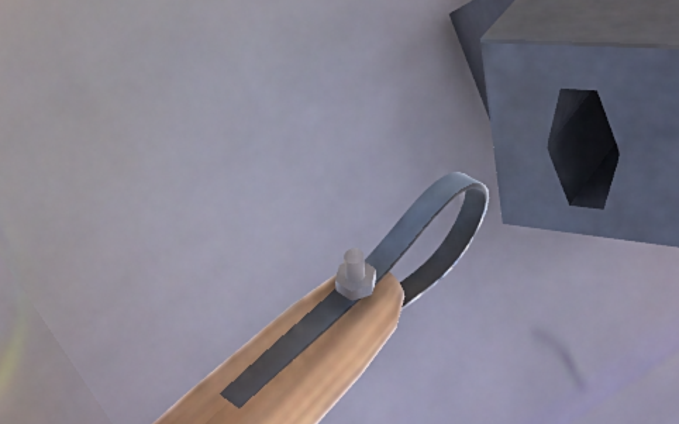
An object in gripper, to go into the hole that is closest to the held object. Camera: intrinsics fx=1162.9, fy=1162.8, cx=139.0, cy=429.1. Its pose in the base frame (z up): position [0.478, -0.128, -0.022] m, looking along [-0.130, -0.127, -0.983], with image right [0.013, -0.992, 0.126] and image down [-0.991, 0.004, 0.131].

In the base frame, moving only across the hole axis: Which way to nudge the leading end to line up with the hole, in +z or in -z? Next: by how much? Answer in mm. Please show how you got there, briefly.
Move right ≈ 9.3 mm, along [-0.58, -0.76, 0.31]
Move away from the camera ≈ -0.6 mm, along [-0.55, 0.09, -0.83]
z: 9.3 × 0.31 + -0.6 × -0.83 = 3.4 mm
So: +z, 3.4 mm
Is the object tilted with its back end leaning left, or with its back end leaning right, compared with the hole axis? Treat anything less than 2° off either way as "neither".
left
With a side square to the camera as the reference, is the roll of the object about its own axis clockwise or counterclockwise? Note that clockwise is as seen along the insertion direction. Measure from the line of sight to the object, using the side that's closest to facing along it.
counterclockwise
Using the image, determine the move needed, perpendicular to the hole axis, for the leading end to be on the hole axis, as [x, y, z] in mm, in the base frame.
[-5.0, -7.1, 3.4]
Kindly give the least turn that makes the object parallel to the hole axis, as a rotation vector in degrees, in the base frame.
[12, 10, 2]
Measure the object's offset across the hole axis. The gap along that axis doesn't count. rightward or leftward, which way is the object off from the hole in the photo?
leftward
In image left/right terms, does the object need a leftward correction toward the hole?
No
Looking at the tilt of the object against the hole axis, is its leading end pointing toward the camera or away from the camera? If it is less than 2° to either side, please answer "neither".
toward
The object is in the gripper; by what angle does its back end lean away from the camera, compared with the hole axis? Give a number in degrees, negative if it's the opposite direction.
14
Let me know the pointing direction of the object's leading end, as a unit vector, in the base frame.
[0.64, -0.74, -0.22]
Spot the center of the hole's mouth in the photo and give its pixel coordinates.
(582, 150)
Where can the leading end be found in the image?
(479, 192)
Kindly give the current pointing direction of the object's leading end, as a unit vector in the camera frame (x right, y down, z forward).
[0.71, -0.67, 0.23]
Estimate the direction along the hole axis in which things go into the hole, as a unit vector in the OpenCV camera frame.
[0.59, -0.66, 0.47]
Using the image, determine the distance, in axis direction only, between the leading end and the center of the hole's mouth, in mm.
21.7 mm
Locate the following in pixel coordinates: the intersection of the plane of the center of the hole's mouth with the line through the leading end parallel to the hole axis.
(536, 121)
